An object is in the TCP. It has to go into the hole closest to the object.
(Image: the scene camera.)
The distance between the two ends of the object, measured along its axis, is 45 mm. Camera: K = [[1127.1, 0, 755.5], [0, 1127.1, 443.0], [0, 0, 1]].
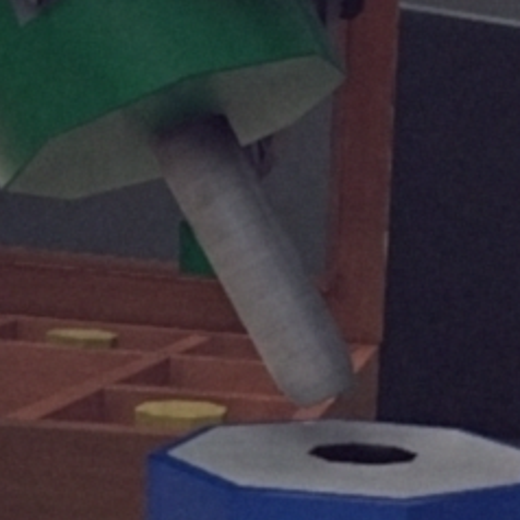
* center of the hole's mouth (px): (364, 453)
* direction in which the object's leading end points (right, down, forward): [0.41, 0.89, 0.19]
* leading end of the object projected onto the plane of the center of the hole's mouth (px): (327, 455)

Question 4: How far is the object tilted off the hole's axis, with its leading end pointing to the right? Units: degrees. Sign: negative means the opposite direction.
29

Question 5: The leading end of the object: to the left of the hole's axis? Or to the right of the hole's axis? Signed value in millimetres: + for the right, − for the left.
-3.4

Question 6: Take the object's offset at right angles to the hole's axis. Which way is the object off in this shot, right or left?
It's off to the left.
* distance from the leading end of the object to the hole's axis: 3.8 mm
